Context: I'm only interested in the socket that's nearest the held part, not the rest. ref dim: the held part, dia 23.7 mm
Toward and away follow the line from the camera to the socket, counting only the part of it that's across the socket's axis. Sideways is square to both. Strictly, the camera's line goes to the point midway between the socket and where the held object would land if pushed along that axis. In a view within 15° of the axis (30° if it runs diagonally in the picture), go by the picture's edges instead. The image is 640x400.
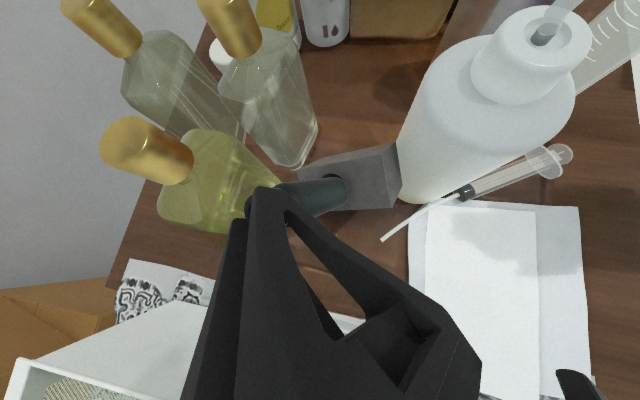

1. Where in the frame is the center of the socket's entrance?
[332, 188]
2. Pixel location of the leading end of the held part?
[335, 192]
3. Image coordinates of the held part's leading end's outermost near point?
[346, 183]
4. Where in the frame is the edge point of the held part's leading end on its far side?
[324, 200]
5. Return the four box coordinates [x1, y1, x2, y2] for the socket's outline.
[318, 173, 346, 203]
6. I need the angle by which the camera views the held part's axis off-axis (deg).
26
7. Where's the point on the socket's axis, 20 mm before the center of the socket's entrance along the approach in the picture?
[320, 198]
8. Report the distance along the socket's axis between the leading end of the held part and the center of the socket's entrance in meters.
0.0026 m
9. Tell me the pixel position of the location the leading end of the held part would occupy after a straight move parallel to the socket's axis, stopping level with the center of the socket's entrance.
[336, 191]
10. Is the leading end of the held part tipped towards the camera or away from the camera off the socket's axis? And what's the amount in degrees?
9° away
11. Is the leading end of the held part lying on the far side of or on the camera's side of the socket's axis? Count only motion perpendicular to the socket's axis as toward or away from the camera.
camera's side
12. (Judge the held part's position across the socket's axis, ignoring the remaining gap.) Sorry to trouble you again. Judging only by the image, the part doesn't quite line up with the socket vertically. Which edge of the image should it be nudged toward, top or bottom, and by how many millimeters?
Top, 3.5 mm
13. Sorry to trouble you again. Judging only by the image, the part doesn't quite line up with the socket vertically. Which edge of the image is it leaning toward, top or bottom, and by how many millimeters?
Bottom, 3.5 mm
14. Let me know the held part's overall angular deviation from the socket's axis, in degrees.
14
